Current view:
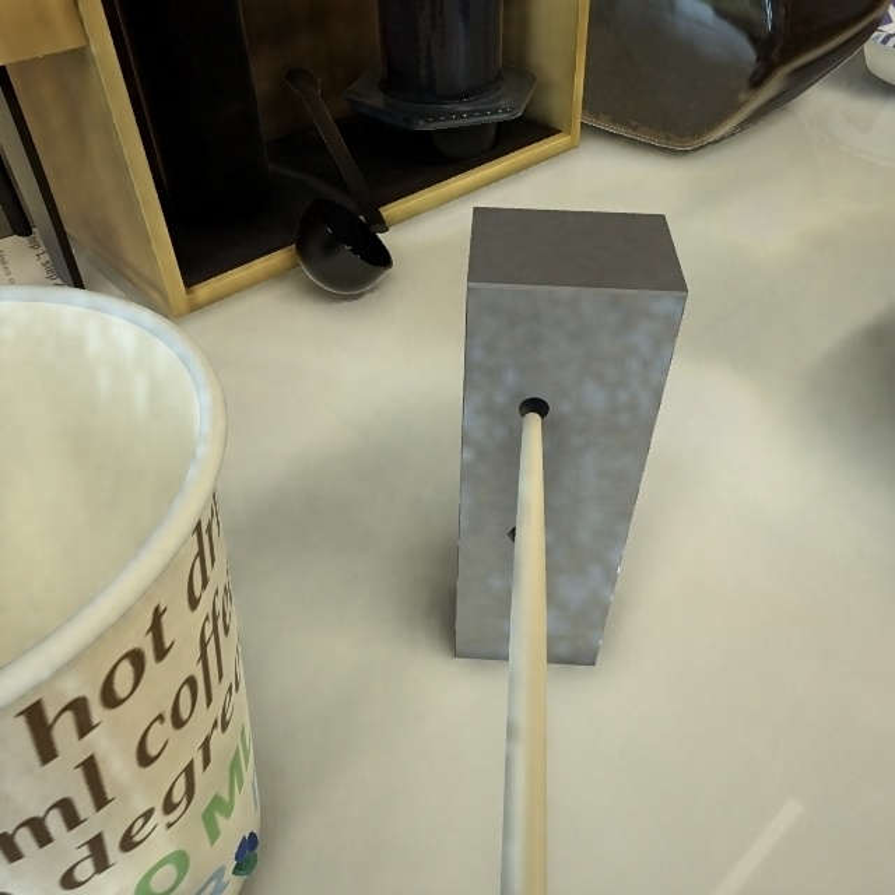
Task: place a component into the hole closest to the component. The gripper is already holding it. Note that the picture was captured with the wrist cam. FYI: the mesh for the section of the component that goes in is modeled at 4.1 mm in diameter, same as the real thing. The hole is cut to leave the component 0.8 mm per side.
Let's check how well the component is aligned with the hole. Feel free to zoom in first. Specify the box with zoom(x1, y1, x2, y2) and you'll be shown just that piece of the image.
zoom(420, 380, 560, 520)
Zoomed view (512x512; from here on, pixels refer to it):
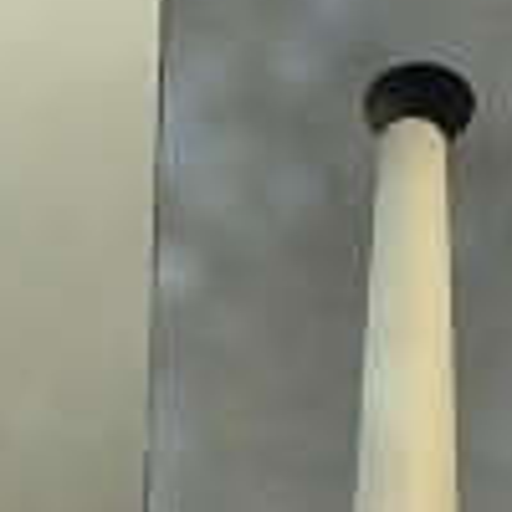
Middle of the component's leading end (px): [412, 138]
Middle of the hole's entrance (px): [418, 105]
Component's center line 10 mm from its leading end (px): [410, 268]
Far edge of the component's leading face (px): [413, 164]
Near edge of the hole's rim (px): [417, 61]

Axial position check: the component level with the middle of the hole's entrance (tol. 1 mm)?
Yes
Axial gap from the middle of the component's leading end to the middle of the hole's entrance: 0.2 mm
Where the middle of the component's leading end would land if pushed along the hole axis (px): [412, 136]
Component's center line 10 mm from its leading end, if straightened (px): [415, 270]

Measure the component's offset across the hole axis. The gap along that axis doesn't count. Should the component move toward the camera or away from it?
toward

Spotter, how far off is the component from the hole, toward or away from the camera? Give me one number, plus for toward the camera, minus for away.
-2.0 mm

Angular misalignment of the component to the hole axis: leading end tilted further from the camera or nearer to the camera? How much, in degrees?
1 degree further

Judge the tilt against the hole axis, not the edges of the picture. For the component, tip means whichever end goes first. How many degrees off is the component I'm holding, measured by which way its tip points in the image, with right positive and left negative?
2°

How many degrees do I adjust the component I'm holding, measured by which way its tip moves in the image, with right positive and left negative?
-2°
